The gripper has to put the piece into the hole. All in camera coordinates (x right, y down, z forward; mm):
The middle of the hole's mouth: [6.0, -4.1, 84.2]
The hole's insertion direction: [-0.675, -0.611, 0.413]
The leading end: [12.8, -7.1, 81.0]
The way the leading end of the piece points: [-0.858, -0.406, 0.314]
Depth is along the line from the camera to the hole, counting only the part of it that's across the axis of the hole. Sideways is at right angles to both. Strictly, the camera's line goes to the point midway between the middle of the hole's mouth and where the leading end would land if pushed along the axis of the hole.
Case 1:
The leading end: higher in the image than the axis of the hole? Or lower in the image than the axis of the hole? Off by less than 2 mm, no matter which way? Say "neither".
higher
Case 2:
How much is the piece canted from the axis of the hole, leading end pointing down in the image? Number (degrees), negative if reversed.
+15.0
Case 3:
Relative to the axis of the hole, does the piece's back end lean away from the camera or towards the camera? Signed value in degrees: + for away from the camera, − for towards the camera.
+7.5
